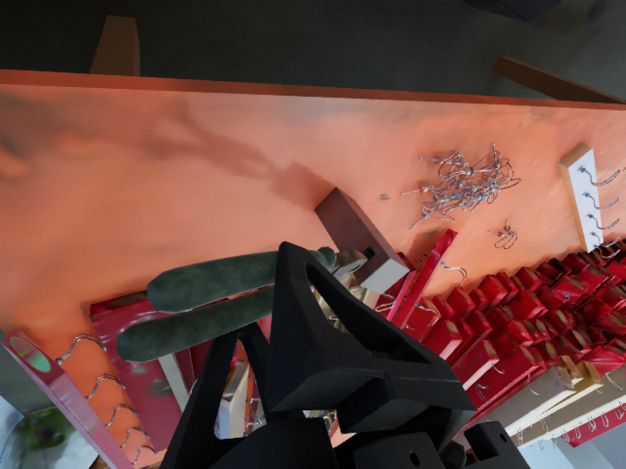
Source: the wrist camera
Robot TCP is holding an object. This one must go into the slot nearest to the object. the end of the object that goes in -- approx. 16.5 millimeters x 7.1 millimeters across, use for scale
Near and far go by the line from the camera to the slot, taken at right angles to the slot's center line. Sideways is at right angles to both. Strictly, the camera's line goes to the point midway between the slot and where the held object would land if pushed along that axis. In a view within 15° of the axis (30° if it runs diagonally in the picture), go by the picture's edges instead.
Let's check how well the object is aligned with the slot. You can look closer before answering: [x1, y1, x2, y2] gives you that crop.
[300, 190, 400, 290]
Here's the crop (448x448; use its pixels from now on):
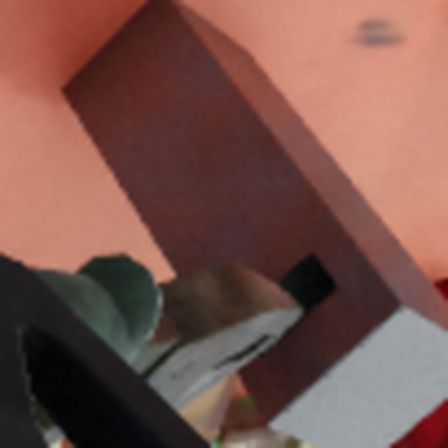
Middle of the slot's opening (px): [286, 304]
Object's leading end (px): [281, 317]
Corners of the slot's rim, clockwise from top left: [235, 320], [312, 250], [338, 287], [259, 357]
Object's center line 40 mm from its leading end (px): [166, 349]
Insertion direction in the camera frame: [0.64, 0.34, 0.69]
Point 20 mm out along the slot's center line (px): [221, 269]
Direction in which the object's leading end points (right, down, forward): [0.55, -0.05, 0.83]
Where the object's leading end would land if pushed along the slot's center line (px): [293, 324]

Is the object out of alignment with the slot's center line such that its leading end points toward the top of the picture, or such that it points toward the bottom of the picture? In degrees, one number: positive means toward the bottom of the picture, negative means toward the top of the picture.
-17

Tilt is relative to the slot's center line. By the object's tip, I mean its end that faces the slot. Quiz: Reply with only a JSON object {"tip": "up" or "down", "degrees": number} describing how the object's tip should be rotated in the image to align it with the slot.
{"tip": "down", "degrees": 17}

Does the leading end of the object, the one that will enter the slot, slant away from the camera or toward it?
away

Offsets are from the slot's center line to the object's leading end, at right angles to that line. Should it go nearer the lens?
No

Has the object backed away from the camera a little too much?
No
